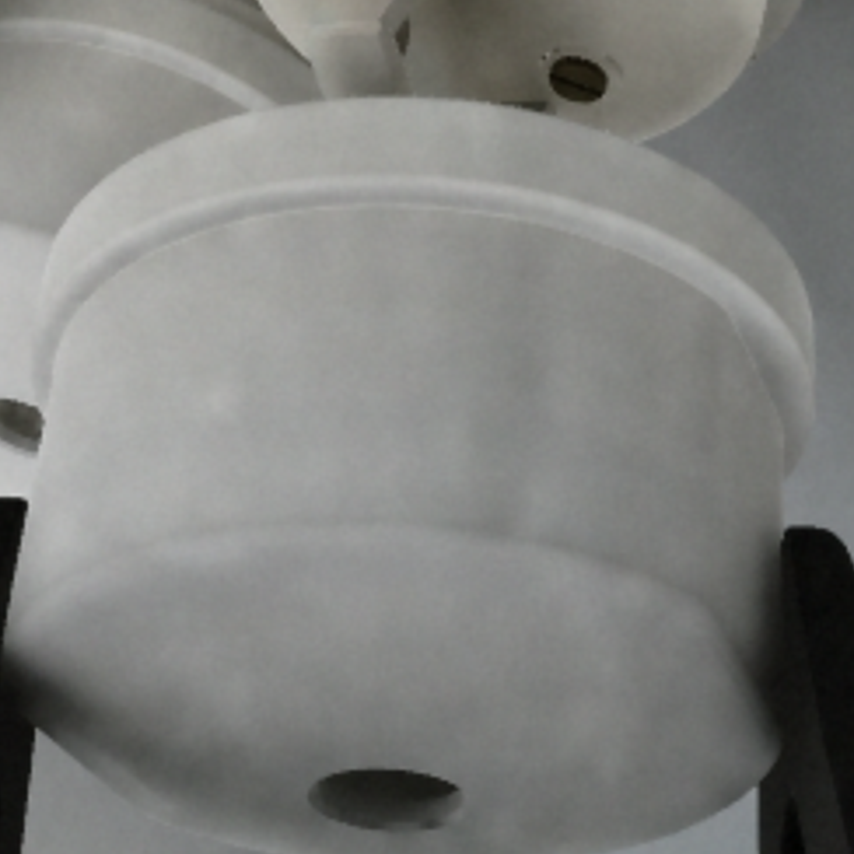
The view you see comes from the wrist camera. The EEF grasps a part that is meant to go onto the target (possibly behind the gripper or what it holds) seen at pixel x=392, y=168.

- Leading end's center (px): (429, 334)
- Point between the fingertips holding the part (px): (408, 560)
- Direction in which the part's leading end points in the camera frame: [0.03, -0.75, 0.66]
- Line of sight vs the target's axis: 52.9 degrees
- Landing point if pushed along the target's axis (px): (481, 173)
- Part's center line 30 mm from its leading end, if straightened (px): (293, 760)

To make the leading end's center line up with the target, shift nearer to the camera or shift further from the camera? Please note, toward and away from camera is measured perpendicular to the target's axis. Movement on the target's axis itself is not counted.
Further

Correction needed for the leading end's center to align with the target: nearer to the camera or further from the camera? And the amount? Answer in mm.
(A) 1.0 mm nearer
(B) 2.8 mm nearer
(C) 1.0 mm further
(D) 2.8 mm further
D

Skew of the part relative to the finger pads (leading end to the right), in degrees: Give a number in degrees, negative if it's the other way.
1.3

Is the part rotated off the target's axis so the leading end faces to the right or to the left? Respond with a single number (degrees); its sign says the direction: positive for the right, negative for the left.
-10.8
